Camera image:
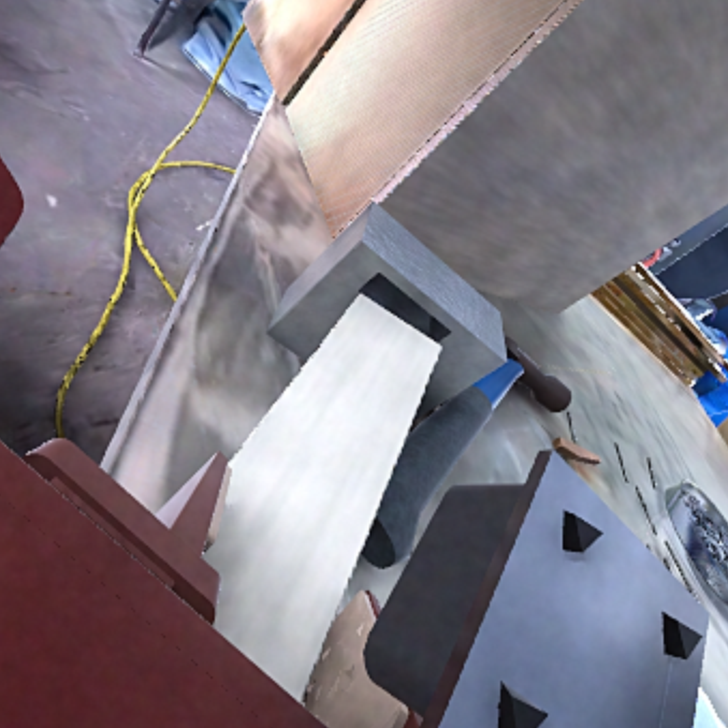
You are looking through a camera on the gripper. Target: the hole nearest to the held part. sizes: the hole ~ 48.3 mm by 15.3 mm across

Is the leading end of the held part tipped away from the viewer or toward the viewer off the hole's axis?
Away
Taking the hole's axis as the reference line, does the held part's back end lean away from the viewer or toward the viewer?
Toward
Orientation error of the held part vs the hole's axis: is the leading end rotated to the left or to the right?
Right
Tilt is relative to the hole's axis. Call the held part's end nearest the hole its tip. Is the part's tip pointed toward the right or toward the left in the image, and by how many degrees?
Toward the right, 12.8°
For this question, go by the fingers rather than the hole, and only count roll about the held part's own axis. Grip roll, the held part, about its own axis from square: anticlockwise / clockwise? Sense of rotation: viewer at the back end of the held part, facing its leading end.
Anticlockwise
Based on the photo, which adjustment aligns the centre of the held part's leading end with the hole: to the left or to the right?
Right
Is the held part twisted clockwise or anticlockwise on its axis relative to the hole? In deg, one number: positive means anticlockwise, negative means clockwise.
15.2
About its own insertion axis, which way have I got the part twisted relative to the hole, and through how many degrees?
Counterclockwise, through 15.2 degrees.
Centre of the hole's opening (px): [405, 311]
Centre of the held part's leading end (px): [395, 327]
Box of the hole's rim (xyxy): [357, 271, 452, 348]
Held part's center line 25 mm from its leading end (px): [378, 358]
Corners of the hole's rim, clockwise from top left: [357, 290], [378, 271], [452, 332], [430, 348]
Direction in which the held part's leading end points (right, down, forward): [0.34, -0.46, 0.82]
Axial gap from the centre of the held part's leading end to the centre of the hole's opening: 9.5 mm
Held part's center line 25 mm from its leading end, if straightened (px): [390, 364]
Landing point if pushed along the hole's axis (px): [397, 315]
